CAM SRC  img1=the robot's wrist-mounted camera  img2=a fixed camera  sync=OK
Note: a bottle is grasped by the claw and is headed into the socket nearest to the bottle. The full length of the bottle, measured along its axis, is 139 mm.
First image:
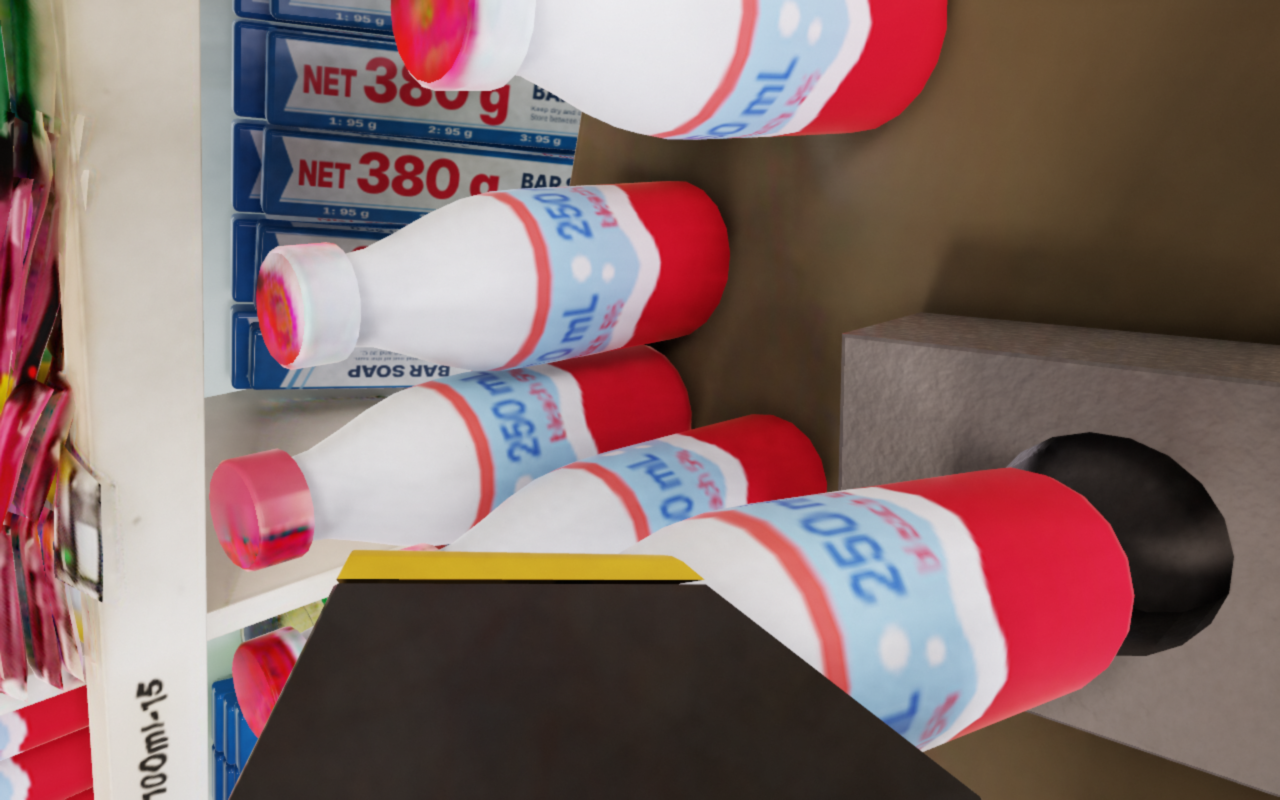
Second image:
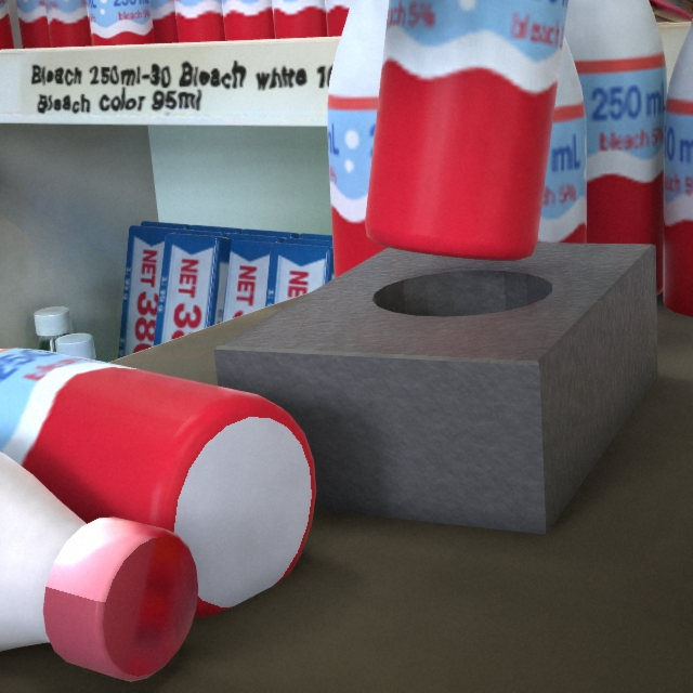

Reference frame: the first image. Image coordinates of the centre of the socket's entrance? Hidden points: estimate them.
(1098, 545)
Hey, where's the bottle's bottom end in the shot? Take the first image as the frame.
(1027, 577)
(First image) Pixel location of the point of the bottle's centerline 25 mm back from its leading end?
(952, 597)
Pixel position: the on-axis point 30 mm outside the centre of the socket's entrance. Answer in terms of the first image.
(1040, 593)
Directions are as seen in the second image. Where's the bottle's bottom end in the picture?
(448, 250)
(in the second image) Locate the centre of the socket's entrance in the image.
(462, 292)
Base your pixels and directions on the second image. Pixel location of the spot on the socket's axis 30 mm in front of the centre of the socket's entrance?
(455, 175)
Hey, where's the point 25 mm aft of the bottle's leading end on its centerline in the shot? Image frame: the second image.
(460, 155)
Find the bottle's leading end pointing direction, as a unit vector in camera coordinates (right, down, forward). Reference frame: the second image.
[-0.11, 0.98, 0.15]
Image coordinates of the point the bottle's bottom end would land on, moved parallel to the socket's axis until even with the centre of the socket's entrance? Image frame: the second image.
(450, 281)
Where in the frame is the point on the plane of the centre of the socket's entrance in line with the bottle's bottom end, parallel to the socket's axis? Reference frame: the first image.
(1043, 565)
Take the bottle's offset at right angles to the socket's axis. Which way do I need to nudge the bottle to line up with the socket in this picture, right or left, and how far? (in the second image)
Right, 2.9 mm
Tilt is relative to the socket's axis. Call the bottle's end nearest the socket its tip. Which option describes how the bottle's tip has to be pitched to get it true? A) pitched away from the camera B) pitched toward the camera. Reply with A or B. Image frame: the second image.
A
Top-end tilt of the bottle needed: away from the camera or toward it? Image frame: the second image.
The top end needs tilting 8° toward the camera.
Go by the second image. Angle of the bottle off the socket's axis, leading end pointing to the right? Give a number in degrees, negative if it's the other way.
-10
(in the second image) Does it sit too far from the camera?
Yes.
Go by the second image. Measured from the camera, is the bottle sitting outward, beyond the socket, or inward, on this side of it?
Outward
